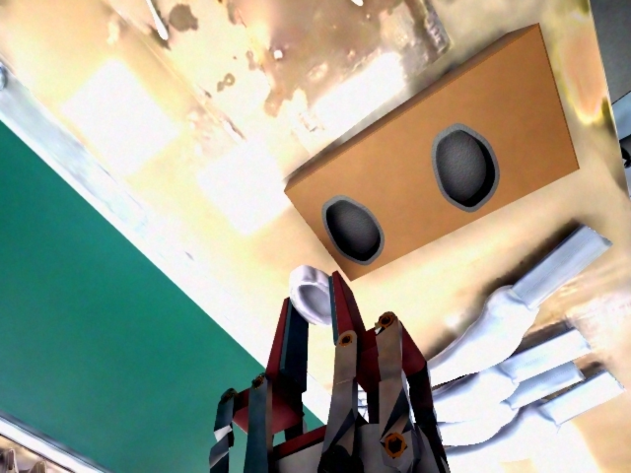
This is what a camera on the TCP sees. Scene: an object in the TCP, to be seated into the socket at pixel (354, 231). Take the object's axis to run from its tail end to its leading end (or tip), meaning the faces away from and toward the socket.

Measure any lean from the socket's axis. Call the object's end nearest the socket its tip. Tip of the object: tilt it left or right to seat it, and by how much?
Right by 8°
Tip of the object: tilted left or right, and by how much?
Left by 8°
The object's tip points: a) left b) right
a
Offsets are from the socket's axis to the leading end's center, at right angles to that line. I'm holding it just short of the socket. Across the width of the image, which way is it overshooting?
To the left.
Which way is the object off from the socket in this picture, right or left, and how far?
Left, 25.2 mm
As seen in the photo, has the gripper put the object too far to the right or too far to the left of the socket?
It has put it too far to the left.
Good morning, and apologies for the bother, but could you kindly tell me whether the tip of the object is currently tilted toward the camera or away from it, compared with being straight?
Toward
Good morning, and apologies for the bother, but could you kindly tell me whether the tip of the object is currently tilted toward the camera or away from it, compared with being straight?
Toward
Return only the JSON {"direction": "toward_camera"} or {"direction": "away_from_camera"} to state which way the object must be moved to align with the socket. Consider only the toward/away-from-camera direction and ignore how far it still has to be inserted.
{"direction": "toward_camera"}
